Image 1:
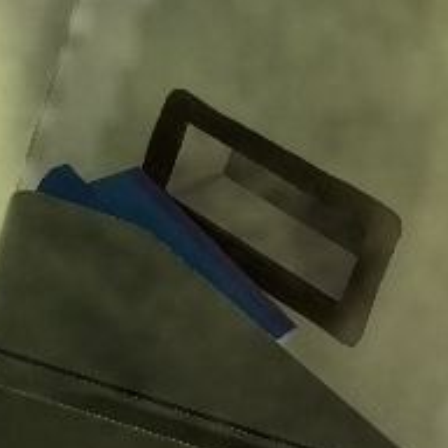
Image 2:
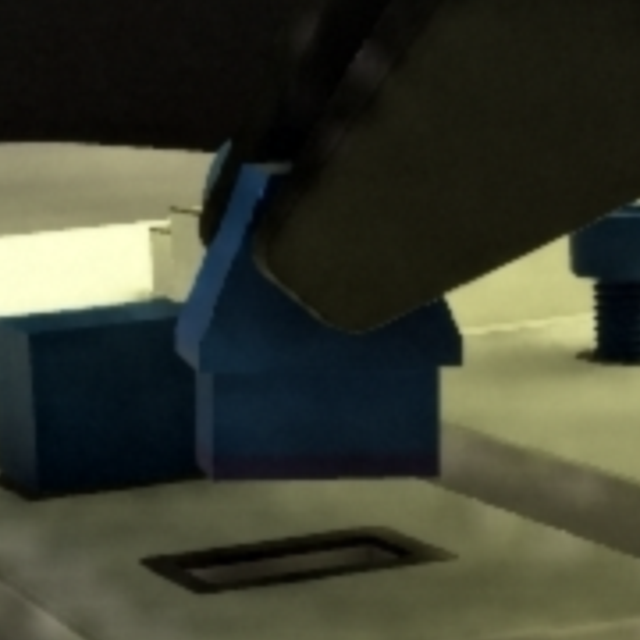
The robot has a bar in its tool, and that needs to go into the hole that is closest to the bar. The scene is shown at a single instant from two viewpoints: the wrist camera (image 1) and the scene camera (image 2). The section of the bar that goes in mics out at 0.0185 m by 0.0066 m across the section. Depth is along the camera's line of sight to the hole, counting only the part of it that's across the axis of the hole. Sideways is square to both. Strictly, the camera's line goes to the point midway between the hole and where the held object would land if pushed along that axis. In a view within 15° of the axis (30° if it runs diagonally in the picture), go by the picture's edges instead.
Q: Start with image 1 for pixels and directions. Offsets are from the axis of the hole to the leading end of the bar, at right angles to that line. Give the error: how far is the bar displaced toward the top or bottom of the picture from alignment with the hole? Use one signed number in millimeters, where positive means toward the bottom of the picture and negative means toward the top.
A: +2.9 mm

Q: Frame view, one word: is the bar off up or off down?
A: down

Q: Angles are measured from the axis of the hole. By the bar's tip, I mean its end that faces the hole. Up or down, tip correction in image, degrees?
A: Down 2.6°

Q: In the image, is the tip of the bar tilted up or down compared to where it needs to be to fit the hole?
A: up

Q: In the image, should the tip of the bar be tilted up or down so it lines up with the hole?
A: down

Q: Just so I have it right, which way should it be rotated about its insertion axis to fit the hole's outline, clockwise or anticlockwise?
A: Anticlockwise

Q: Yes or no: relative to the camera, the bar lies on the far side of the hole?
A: Yes
